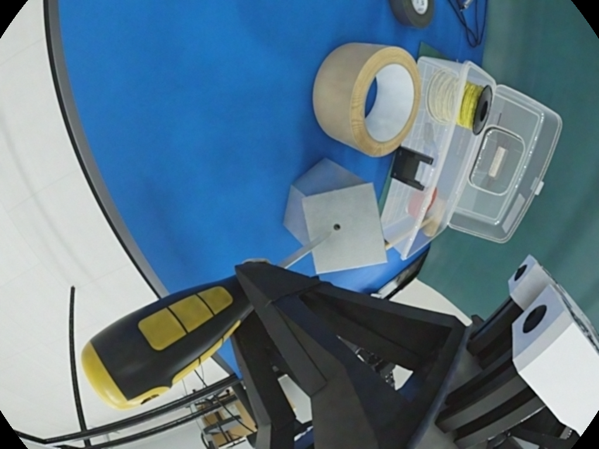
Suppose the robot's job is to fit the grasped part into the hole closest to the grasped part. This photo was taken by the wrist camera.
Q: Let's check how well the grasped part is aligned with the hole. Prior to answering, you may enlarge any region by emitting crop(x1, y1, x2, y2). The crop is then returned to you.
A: crop(270, 180, 370, 280)
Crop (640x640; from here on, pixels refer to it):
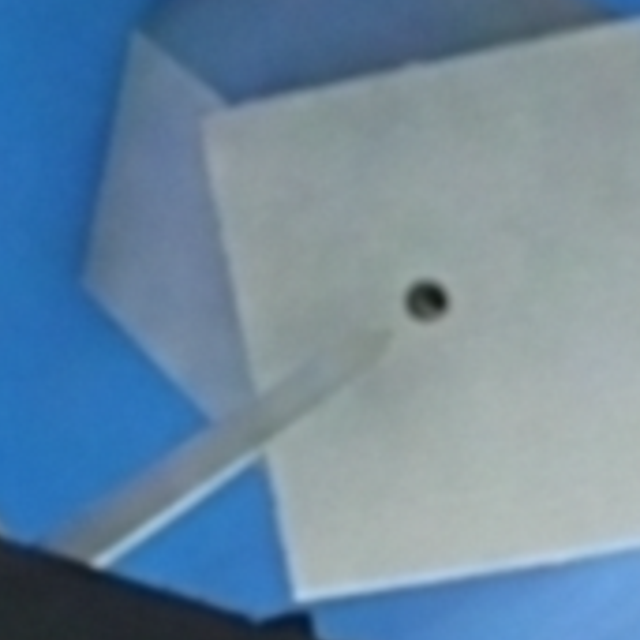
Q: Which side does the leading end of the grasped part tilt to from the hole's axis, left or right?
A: Right
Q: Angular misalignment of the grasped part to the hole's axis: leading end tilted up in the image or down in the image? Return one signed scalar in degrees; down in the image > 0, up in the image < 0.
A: -11
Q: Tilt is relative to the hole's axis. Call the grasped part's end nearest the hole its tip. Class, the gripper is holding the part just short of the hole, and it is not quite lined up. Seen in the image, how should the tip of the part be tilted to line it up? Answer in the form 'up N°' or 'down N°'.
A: down 11°
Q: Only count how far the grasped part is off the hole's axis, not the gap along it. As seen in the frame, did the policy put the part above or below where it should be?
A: Below
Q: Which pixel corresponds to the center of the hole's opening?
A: (426, 301)
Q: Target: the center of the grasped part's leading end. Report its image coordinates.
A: (389, 333)
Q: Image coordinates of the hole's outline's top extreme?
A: (426, 278)
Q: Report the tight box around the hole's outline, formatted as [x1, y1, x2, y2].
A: [404, 278, 448, 323]
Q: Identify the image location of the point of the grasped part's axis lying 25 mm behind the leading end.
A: (293, 400)
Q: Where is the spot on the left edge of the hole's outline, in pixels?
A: (404, 300)
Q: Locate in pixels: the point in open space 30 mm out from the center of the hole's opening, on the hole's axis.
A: (391, 323)
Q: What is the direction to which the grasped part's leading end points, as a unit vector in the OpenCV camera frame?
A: [0.50, -0.25, 0.83]
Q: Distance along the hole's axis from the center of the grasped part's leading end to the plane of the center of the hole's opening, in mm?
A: Can't tell exactly from nearly end-on: about 2 to 23 mm. A look from the side would help.
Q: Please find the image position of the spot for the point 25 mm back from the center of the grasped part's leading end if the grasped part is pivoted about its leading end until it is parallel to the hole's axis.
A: (351, 358)
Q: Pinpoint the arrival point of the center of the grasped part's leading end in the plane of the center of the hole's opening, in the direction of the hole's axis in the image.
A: (412, 317)
